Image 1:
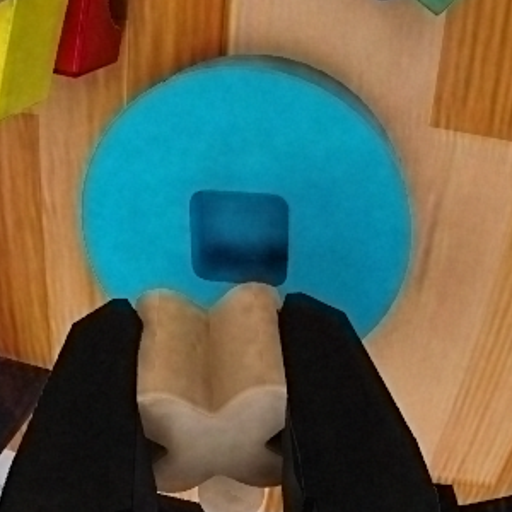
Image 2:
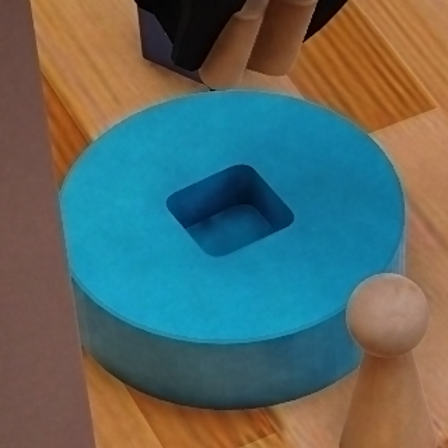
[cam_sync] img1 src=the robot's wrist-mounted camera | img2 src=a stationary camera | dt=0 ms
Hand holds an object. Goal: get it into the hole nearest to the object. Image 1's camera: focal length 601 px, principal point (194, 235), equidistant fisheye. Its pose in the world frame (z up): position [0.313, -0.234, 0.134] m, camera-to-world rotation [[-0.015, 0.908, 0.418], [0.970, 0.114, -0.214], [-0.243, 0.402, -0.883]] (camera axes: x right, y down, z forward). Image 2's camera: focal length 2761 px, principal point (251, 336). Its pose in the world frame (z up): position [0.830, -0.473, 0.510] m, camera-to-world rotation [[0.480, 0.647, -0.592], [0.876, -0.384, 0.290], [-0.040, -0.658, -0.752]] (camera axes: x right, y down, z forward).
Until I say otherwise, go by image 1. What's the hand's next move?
Tilt the object's back end 17° left and 3° to the near side, pivoting on its leading end. Shift the object 2.8 mm left and 4.5 mm to the far side. Then push it straight in.
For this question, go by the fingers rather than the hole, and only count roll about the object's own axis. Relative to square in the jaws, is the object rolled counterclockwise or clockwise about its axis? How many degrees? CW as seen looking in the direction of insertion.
1° counterclockwise
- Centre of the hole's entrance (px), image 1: (238, 239)
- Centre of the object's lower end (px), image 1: (210, 340)
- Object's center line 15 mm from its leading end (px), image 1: (213, 401)
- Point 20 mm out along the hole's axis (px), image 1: (223, 274)
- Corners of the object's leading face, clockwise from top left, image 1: (130, 290), (279, 278), (279, 383), (150, 392)
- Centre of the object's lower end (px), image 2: (227, 47)
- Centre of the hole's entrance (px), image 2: (229, 210)
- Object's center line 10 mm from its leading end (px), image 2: (237, 18)
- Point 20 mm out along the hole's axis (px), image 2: (226, 155)
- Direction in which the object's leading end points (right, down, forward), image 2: [-0.25, 0.64, 0.73]
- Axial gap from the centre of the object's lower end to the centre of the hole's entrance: 52.6 mm
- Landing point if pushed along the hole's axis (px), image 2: (236, 196)
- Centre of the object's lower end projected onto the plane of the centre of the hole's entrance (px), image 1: (254, 229)
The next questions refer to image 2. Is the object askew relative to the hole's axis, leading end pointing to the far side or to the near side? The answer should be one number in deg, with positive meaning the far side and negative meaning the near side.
1
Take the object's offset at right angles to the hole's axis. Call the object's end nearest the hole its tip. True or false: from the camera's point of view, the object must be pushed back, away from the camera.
False
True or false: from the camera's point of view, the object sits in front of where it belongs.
False
